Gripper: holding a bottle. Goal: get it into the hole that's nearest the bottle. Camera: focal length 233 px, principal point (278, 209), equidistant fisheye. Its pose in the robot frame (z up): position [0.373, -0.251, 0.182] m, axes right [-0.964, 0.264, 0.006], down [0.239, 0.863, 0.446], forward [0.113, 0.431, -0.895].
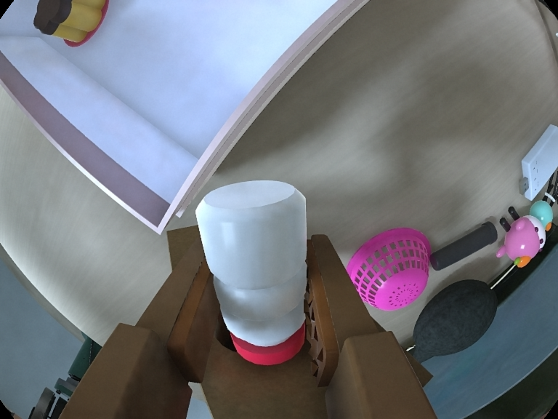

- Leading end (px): (269, 337)
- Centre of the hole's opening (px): (248, 322)
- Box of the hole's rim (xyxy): [211, 295, 285, 353]
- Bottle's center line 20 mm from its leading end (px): (261, 287)
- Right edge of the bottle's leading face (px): (304, 333)
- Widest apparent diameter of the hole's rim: 74 px
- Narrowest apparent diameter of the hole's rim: 58 px
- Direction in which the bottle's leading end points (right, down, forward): [0.07, 0.93, 0.36]
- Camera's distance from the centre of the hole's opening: 8.0 cm
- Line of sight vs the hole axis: 36 deg
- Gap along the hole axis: 4 mm
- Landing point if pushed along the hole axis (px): (269, 344)
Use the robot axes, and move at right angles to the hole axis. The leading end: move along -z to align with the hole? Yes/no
Yes
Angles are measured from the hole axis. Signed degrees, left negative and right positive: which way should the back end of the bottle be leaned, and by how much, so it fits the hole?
+6°
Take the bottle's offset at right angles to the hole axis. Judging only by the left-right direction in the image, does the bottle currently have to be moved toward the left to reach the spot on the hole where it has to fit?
Yes
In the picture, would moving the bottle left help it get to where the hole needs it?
Yes
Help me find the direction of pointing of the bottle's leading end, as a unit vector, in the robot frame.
[0.20, 0.98, 0.09]
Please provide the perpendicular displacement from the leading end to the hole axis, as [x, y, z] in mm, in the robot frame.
[6.6, -2.1, -8.4]
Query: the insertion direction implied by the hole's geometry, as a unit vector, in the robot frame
[0.30, 0.95, 0.00]
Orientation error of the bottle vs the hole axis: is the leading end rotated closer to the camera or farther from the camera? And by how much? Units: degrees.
6 deg closer
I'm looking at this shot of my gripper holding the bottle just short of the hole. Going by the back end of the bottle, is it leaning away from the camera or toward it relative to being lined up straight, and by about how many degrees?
Away from the camera, 6°
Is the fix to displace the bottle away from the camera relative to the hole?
Yes
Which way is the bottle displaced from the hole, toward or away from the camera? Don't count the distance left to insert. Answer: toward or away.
toward
